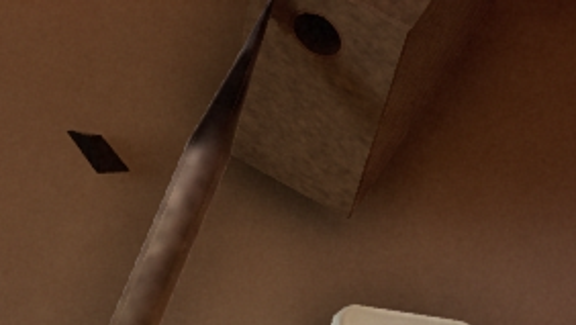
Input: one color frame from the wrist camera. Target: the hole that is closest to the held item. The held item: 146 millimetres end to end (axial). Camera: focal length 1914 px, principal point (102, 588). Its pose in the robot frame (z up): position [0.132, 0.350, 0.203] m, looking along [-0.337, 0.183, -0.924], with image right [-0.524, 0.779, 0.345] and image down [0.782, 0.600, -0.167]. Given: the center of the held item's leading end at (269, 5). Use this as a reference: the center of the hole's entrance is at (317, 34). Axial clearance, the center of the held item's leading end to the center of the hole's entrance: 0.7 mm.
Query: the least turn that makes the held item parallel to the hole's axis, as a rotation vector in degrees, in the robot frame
[0, -1, -11]
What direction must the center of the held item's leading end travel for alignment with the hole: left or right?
right
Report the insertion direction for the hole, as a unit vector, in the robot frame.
[-1.00, 0.00, 0.00]
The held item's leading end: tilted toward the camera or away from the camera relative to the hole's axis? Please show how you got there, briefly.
If it were straight, the held item would be seen about 54° from end-on
It's seen about 57° from end-on
Its rear end leans 57 - 54 = 3° away from the camera, so its leading end points toward the camera
Final answer: toward
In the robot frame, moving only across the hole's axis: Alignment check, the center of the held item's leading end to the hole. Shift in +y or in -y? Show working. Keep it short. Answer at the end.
Move right ≈ 5.9 mm, along [0.00, 1.00, 0.10]
Move away from the camera ≈ 0.1 mm, along [0.00, 0.10, -1.00]
y: 5.9 × 1.0 + 0.1 × 0.1 = 5.9 mm
Final answer: +y
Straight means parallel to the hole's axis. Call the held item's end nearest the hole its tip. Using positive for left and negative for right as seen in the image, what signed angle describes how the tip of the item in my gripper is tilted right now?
11°
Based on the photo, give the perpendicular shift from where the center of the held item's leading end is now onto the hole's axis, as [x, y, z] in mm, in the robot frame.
[0.0, 5.9, 0.5]
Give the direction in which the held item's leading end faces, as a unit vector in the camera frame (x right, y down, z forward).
[0.37, -0.89, 0.27]
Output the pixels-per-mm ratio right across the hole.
9.3
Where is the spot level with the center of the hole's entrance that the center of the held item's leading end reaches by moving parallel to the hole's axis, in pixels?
(273, 0)
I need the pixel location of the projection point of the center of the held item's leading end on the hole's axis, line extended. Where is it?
(313, 39)
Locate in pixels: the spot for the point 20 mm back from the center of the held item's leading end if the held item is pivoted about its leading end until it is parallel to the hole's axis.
(175, 135)
